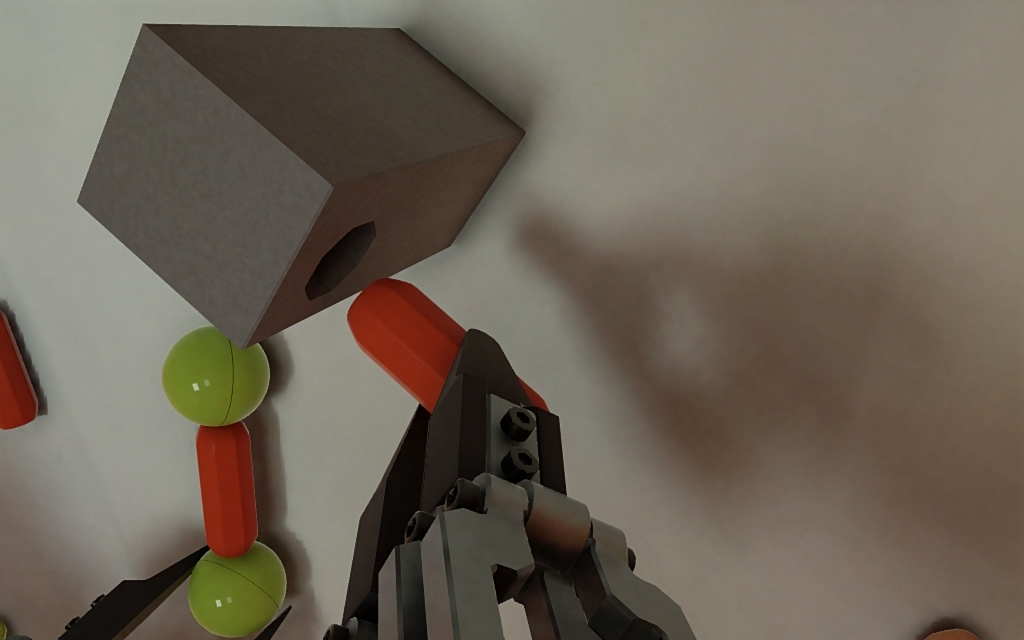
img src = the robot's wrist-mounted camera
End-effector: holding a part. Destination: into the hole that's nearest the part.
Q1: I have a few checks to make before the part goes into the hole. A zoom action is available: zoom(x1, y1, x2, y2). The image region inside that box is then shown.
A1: zoom(260, 160, 520, 420)
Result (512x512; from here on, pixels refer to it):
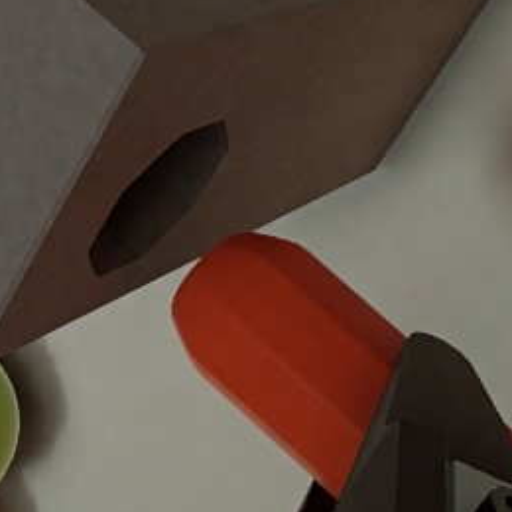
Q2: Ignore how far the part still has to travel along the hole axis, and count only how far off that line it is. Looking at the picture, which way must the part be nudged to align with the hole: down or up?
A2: Up
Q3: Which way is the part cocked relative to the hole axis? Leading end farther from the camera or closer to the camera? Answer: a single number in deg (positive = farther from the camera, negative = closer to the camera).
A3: 4
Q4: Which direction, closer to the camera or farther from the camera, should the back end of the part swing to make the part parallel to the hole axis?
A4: farther
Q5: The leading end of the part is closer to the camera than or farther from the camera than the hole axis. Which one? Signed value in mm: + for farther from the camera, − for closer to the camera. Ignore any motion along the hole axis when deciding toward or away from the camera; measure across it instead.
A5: 5.9
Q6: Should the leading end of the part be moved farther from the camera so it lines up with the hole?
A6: no
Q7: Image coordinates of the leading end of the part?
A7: (209, 272)
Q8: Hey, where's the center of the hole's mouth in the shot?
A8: (160, 199)
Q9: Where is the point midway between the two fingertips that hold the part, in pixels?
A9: (395, 397)
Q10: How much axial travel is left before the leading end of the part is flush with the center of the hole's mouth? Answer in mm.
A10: 8.1 mm
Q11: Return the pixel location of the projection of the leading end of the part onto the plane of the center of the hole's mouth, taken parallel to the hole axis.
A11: (156, 227)
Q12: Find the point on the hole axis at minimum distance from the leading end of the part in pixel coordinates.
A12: (214, 246)
